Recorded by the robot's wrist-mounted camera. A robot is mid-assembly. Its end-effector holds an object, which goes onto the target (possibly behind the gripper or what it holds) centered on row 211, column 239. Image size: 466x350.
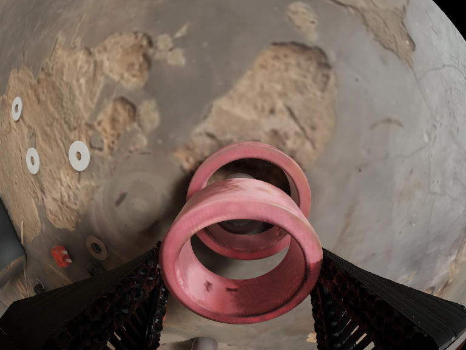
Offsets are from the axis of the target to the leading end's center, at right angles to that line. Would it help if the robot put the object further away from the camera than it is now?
No
